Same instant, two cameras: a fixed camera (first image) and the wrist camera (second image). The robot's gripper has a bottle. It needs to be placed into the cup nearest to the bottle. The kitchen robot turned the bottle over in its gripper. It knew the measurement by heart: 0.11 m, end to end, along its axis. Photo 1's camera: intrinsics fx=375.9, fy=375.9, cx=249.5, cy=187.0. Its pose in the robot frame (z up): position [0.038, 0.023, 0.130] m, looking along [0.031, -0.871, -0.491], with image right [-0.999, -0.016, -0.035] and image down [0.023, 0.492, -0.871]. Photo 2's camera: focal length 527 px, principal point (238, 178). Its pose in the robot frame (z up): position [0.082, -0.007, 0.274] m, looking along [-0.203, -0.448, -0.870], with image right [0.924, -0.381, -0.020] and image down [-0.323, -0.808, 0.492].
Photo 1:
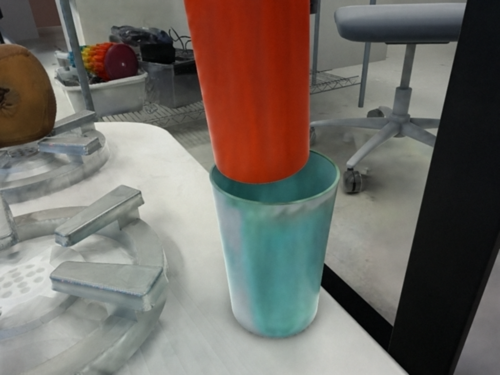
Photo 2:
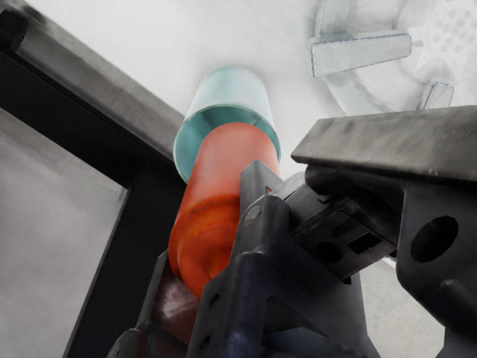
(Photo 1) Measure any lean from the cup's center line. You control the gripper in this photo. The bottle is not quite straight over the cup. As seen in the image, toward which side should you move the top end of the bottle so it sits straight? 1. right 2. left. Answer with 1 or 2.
1
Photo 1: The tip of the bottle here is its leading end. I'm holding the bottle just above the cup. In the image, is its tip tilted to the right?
Yes
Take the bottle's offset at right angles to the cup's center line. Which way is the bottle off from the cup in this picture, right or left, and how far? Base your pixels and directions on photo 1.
Left, 4.2 mm
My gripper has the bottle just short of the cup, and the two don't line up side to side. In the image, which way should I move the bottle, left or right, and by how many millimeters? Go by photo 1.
Right, 4.2 mm
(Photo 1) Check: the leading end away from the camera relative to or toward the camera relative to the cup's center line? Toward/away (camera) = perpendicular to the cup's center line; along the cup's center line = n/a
away
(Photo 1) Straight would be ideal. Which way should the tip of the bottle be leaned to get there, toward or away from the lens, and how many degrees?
Toward the lens, 9°
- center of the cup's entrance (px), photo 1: (273, 169)
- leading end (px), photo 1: (261, 156)
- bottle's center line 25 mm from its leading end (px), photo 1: (255, 91)
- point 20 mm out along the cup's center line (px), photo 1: (273, 116)
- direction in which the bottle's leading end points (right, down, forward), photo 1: [0.10, 0.78, 0.61]
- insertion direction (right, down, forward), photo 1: [0.04, 0.87, 0.49]
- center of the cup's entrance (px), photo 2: (226, 155)
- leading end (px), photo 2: (237, 160)
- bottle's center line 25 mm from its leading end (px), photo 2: (235, 180)
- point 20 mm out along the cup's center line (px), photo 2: (225, 177)
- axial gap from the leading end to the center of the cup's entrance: 4.6 mm
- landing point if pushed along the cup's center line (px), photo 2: (237, 155)
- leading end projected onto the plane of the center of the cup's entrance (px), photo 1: (262, 167)
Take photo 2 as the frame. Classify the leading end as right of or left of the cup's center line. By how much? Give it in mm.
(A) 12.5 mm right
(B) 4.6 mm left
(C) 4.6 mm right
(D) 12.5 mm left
C
